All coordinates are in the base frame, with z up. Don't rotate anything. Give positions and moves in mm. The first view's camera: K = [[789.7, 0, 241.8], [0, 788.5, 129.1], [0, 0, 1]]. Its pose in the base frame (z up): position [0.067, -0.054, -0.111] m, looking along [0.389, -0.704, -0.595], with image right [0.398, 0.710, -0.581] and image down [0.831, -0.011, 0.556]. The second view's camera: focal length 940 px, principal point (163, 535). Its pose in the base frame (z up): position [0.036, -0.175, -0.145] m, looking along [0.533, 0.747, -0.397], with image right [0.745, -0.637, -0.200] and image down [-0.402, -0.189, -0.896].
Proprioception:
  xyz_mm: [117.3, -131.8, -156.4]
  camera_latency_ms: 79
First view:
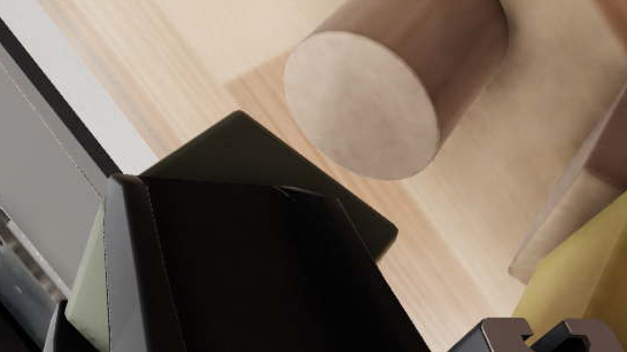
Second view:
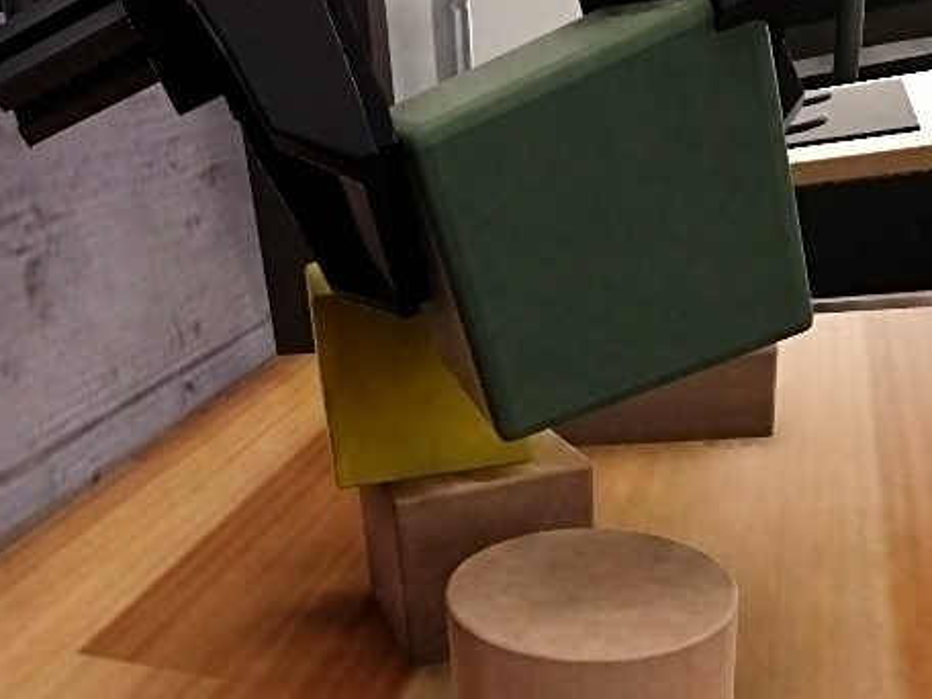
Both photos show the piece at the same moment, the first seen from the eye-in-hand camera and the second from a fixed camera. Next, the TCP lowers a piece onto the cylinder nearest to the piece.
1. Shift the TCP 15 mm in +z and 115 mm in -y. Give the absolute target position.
[117.3, -246.8, -141.4]

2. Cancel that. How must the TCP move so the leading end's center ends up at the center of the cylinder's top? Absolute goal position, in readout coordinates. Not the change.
[113.1, -131.9, -181.1]
